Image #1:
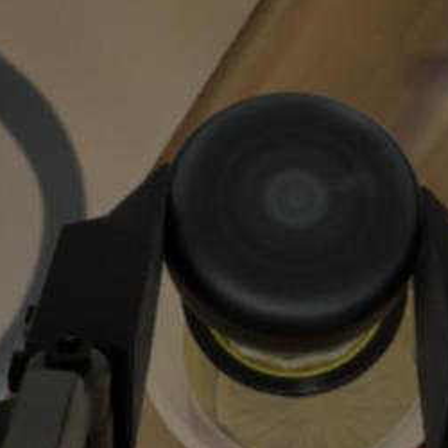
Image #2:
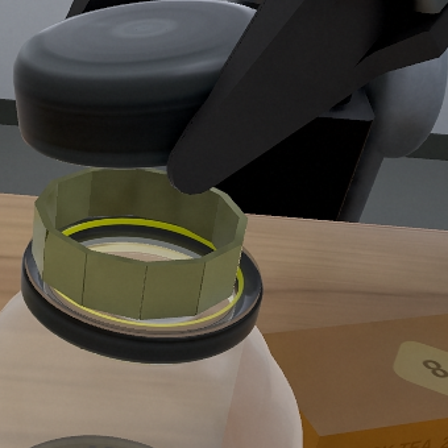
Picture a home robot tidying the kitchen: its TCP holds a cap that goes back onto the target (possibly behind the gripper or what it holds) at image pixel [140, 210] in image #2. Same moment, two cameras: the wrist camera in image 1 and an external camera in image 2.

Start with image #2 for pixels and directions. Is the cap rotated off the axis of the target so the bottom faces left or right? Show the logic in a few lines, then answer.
Bottom at (150, 113)
10 mm back along its center line: (145, 50)
If it were straight, that would be at (158, 50)
The difference has a component of 12.8 px left
At about 6.74 px/mm, that's 12.8 / 6.74 = 1.9 mm
Its upper end leans asin(1.9 / 10) = 11° that way, so its bottom points right
Answer: right
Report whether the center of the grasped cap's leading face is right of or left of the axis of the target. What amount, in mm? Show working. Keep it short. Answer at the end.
Bottom at (150, 113), target at (140, 210)
Gap along the axis ≈ 17.0 mm
Pushed straight on, it lands at (138, 210)
Its miss has a component of 2.4 px left
Scale that way ≈ 6.06 px/mm
Offset = 2.4 / 6.06 = 0.4 mm
Answer: left, 0.4 mm
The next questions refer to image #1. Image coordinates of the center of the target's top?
(293, 259)
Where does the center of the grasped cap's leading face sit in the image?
(290, 233)
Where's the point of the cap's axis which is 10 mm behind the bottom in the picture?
(294, 207)
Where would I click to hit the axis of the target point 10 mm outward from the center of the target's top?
(291, 246)
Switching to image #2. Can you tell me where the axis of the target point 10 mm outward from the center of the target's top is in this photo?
(147, 154)
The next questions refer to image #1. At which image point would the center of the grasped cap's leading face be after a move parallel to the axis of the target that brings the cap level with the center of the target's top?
(294, 257)
